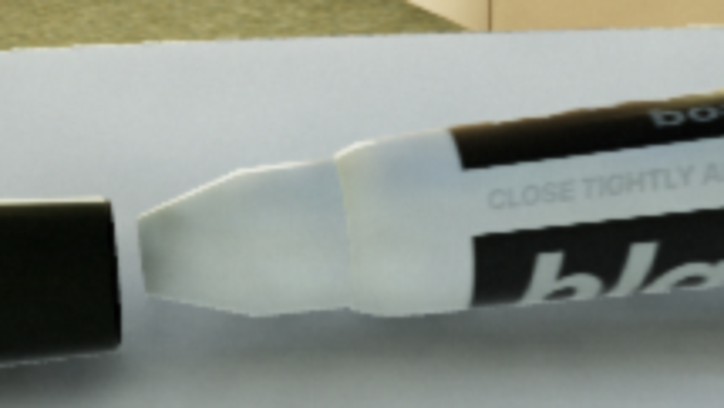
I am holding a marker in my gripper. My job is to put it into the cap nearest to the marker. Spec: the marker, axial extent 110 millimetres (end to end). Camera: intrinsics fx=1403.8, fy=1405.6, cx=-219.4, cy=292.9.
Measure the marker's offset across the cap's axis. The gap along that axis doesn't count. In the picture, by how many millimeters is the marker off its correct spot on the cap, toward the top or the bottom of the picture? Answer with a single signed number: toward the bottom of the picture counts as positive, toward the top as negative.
-1.7 mm

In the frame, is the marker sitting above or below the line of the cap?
Above

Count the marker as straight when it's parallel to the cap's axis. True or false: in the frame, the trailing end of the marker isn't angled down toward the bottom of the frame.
True
